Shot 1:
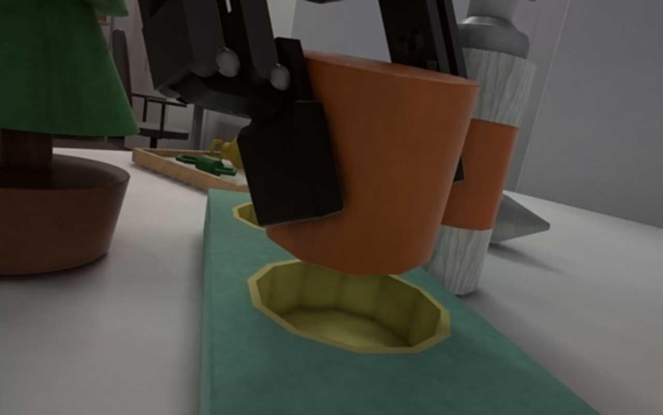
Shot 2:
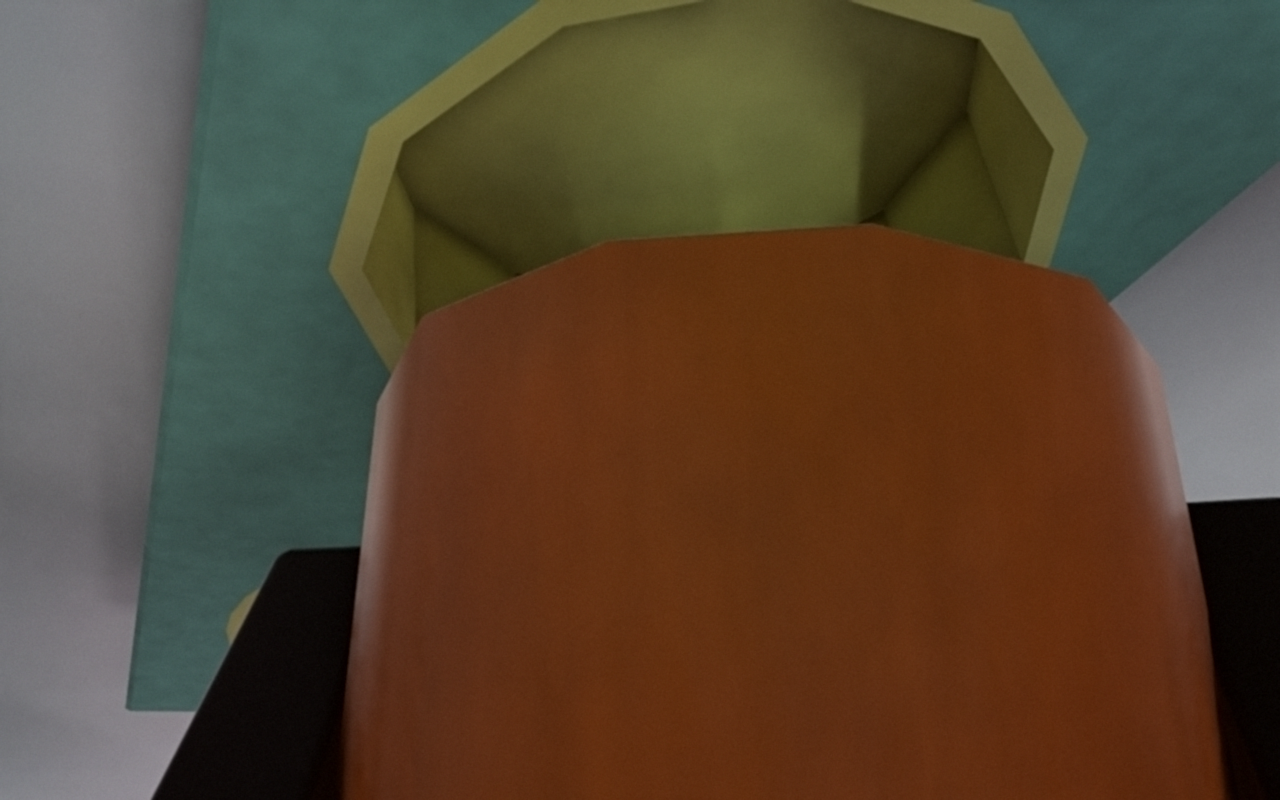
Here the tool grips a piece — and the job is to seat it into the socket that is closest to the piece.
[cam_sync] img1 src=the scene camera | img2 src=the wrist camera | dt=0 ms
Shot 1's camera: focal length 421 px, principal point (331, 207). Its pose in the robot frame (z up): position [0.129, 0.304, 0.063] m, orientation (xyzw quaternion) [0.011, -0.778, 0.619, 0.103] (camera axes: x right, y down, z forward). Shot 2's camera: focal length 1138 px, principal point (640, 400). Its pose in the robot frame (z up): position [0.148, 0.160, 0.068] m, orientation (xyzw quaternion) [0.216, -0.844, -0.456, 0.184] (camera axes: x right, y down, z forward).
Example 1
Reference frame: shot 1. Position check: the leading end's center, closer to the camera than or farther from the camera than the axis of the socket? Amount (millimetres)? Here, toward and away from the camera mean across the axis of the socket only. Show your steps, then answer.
Shot 1: leading end at (347, 229), socket at (349, 295)
Shot 2: leading end at (755, 421), socket at (709, 267)
Let g be the gap along the axis, d the offset away from shot 1's camera, and s the offset to the right in shot 1
s ≈ -3.7 mm
In shot 1 it looks 15.9 mm out along the axis: 0.92 g + 0.4 d + 0.01 s = 15.9
In shot 2 it looks 1.0 mm across the axis (right is positive): 0.81 d + 0.58 s = 1.0
Solving: g = 15.6 mm, d = 3.9 mm
So: 3.9 mm farther
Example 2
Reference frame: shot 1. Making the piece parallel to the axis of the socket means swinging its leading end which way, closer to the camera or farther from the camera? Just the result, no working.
closer
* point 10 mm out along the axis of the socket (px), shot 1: (357, 258)
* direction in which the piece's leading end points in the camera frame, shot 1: [-0.16, 0.91, 0.38]
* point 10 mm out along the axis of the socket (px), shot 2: (731, 388)
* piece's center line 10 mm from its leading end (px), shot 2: (762, 589)
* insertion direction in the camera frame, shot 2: [-0.11, -0.85, 0.52]
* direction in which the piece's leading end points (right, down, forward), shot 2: [0.01, -0.91, 0.40]
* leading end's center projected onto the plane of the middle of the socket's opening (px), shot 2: (716, 216)
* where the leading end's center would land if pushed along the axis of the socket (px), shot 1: (336, 287)
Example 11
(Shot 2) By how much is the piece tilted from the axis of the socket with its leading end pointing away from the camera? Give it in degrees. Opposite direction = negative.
-6
